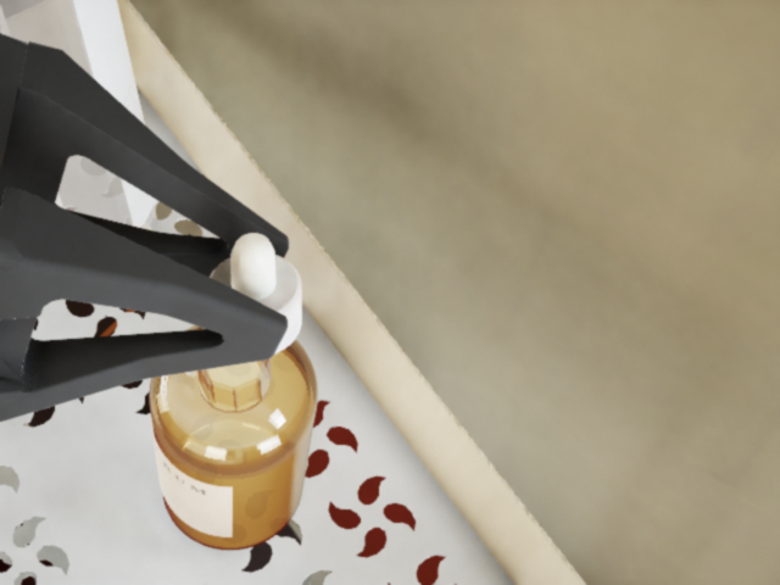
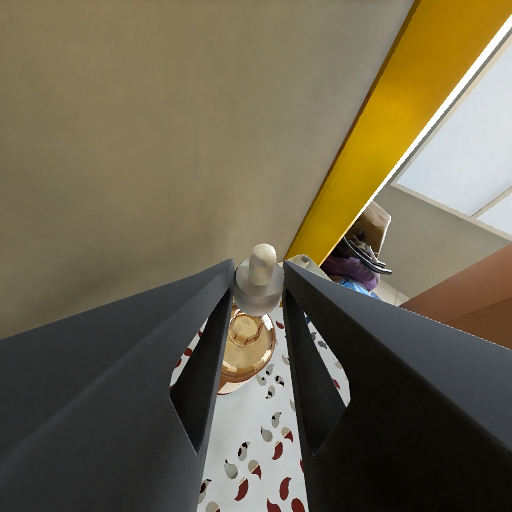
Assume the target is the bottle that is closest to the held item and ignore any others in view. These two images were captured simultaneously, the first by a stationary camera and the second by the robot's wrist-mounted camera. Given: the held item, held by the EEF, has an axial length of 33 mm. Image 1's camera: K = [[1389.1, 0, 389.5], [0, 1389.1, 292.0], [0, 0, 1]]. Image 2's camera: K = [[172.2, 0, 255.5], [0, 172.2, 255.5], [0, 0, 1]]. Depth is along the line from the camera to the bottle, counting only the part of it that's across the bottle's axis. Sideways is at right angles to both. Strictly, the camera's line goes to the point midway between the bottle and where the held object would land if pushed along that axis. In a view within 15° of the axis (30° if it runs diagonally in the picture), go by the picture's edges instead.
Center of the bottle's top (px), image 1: [233, 359]
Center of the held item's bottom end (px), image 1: [255, 321]
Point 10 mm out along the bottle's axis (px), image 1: [232, 342]
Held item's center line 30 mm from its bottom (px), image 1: [246, 243]
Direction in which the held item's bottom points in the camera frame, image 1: [0.00, 0.65, 0.76]
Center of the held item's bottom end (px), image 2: [256, 293]
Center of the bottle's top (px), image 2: [248, 321]
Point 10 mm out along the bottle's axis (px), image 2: [251, 314]
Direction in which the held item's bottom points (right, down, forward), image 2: [-0.02, 0.64, 0.77]
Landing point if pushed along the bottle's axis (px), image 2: [249, 311]
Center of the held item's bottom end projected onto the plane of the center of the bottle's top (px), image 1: [257, 360]

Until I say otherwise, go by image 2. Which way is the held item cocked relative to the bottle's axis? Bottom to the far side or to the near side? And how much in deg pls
Far side, 7°

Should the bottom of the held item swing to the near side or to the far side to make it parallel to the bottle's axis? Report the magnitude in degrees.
Near side, 7°

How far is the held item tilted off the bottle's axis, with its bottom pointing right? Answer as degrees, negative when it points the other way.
9

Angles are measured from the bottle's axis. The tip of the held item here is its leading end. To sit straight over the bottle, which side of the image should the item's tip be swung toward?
Left

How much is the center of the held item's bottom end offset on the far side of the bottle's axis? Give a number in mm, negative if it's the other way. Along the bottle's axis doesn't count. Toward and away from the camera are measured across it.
6.2

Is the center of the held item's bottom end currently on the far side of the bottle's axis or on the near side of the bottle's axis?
Far side

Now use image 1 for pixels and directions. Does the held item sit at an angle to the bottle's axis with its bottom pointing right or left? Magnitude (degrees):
Right, 2°

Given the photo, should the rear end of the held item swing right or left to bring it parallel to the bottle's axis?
Right
